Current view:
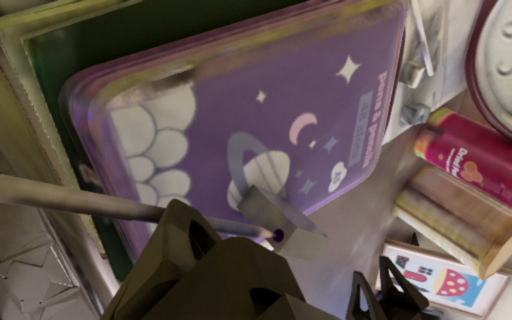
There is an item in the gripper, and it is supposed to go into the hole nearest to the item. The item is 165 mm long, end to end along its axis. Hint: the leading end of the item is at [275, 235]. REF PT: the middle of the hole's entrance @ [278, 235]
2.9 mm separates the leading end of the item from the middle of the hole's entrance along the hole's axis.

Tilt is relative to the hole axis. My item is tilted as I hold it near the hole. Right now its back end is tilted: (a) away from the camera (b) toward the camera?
b
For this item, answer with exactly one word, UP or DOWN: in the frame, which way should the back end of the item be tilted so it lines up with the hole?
UP
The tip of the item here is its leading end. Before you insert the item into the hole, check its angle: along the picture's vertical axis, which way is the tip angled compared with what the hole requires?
Up
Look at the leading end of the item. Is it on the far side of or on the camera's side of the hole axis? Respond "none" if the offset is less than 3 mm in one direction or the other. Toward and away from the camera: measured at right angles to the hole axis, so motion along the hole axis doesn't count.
none
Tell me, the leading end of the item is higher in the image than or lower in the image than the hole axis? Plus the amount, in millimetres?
0.4 mm lower
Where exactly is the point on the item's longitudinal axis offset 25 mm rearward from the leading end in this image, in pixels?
[255, 232]
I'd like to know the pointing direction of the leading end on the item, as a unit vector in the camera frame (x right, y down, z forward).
[0.52, 0.25, 0.82]
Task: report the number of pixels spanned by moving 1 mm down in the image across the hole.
1.6
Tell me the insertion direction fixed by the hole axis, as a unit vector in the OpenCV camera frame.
[0.61, 0.31, 0.73]
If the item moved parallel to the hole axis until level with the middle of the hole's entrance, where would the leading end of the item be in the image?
[278, 236]
